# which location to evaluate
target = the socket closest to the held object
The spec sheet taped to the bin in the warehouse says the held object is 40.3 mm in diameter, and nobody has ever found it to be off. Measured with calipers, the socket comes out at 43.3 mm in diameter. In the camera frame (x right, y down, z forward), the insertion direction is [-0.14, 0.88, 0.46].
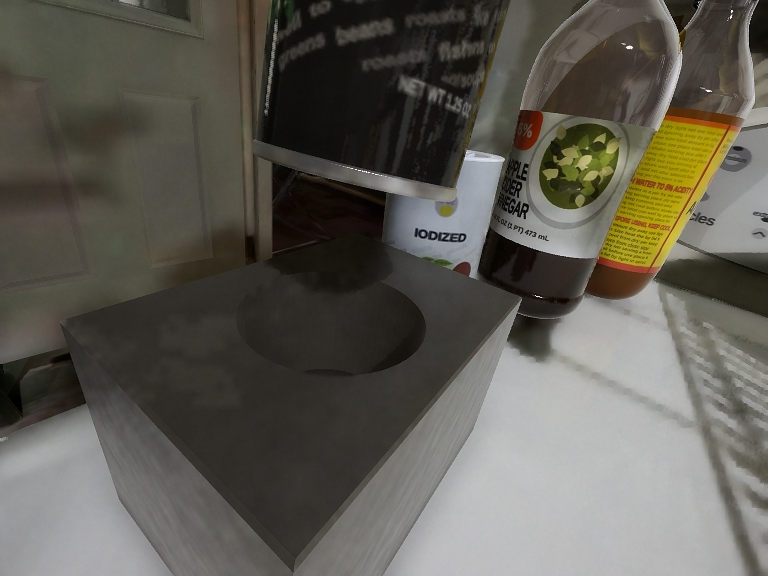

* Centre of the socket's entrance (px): [335, 312]
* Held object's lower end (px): [357, 176]
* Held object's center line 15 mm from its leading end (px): [373, 95]
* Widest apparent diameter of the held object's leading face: 208 px
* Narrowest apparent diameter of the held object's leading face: 14 px
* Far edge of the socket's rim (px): [340, 272]
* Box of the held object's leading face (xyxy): [252, 152, 453, 202]
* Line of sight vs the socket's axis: 58°
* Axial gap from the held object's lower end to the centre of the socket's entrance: 0.031 m
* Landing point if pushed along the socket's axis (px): [343, 306]
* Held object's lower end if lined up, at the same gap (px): [347, 178]
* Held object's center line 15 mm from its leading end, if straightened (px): [366, 93]
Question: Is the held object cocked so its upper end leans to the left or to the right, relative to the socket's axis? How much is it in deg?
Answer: 5° right
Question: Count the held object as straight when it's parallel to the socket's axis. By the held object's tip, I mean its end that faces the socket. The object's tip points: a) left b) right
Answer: a
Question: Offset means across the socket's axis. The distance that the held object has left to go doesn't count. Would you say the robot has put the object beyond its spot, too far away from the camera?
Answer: Yes
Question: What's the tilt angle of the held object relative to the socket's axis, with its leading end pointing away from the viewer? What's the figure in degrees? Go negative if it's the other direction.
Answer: -7
